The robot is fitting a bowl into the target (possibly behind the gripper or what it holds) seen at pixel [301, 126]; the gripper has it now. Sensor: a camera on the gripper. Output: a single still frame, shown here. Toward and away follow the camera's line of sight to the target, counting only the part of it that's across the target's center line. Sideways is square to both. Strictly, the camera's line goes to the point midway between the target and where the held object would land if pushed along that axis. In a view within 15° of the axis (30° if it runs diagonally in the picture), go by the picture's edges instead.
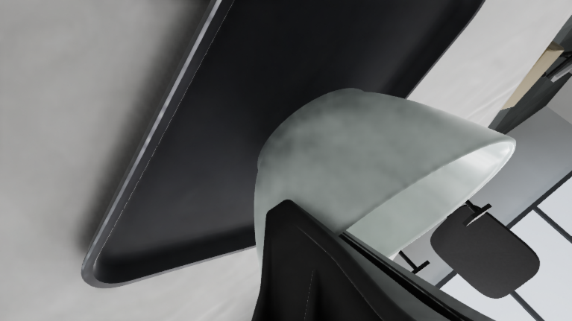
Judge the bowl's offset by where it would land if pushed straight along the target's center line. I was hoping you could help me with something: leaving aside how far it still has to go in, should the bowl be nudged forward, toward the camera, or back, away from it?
forward

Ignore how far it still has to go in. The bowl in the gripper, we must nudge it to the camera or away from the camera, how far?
To the camera, 7 mm.

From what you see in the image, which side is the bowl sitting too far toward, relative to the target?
The right

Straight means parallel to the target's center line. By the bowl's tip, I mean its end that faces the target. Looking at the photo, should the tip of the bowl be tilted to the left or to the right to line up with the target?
To the left.

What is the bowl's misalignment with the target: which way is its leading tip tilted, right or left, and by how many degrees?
Right, 6 degrees
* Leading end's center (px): (314, 137)
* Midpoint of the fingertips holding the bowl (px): (286, 207)
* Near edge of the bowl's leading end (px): (292, 112)
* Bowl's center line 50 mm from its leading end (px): (378, 224)
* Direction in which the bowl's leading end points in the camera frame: [-0.50, -0.75, 0.43]
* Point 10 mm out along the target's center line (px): (315, 140)
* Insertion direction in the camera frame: [-0.58, -0.69, 0.43]
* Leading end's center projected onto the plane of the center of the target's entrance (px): (307, 129)
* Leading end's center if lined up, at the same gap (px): (309, 134)
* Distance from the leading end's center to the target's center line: 7 mm
